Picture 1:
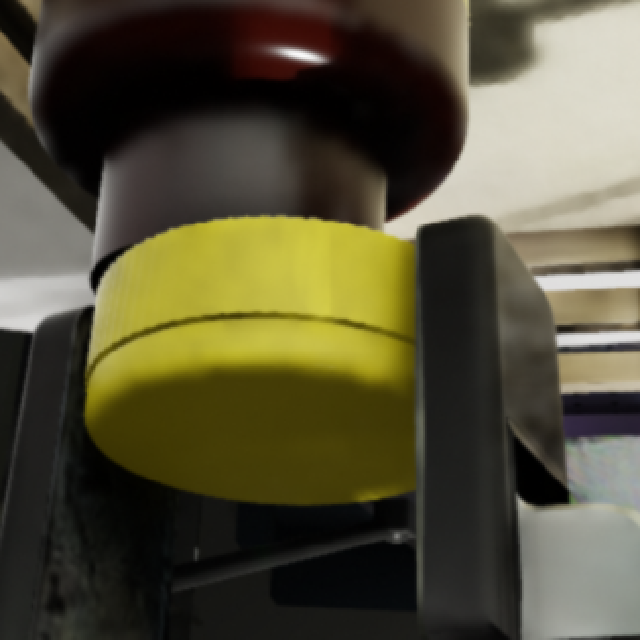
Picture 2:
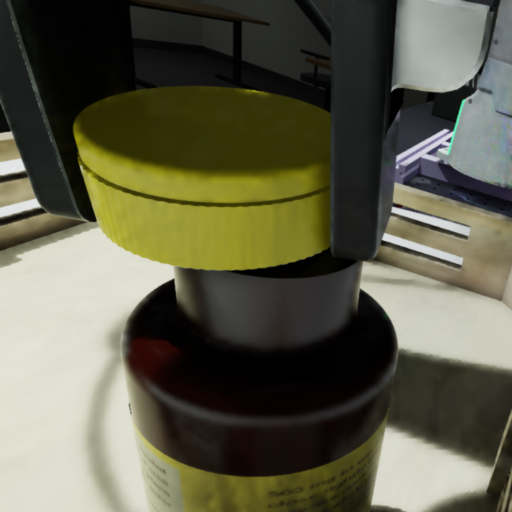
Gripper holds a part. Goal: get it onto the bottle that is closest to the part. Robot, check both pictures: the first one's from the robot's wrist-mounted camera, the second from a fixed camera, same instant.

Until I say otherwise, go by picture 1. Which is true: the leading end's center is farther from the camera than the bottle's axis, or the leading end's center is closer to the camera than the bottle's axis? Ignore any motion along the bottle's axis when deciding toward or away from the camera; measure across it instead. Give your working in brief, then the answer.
Picture 1: leading end at (288, 317), bottle at (237, 296)
Picture 2: leading end at (235, 208), bottle at (273, 234)
Let g be the gap along the axis, d the offset away from picture 1's camera, and s the offset to the right in picture 1
s ≈ 5.6 mm
In picture 1 it looks 1.8 mm out along the axis: 0.93 g + 0.37 d - 0.01 s = 1.8
In picture 2 it looks -6.2 mm across the axis (right is positive): 0.75 d - 0.66 s = -6.2
Solving: g = 3.3 mm, d = -3.3 mm
Answer: Closer
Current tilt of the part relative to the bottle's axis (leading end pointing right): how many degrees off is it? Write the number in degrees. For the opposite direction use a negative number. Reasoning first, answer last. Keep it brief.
Leading end at (288, 317)
10 mm back along its center line: (283, 404)
If it were straight, that would be at (282, 408)
The difference has a component of 0.4 px left
At about 9.79 px/mm, that's 0.4 / 9.79 = 0.0 mm
Its rear end leans asin(0.0 / 10) = 0° that way
Answer: 0
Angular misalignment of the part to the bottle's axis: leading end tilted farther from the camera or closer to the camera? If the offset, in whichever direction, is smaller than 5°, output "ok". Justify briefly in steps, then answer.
Leading end at (288, 317)
10 mm back along its center line: (283, 404)
If it were straight, that would be at (282, 408)
The difference has a component of 3.3 px closer to the camera
At about 2.73 px/mm, that's 3.3 / 2.73 = 1.2 mm
Its rear end leans asin(1.2 / 10) = 7° that way, so its leading end points farther from the camera
Answer: Farther
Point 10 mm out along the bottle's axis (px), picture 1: (230, 383)
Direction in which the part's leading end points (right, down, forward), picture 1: [0.04, -0.87, 0.49]
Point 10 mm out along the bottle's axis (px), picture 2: (274, 178)
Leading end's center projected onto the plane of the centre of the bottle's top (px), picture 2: (236, 226)
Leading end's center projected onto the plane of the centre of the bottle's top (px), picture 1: (289, 288)
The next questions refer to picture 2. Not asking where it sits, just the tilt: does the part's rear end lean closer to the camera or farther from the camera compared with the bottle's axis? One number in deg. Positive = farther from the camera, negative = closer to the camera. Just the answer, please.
-5
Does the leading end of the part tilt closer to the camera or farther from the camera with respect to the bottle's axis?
Farther
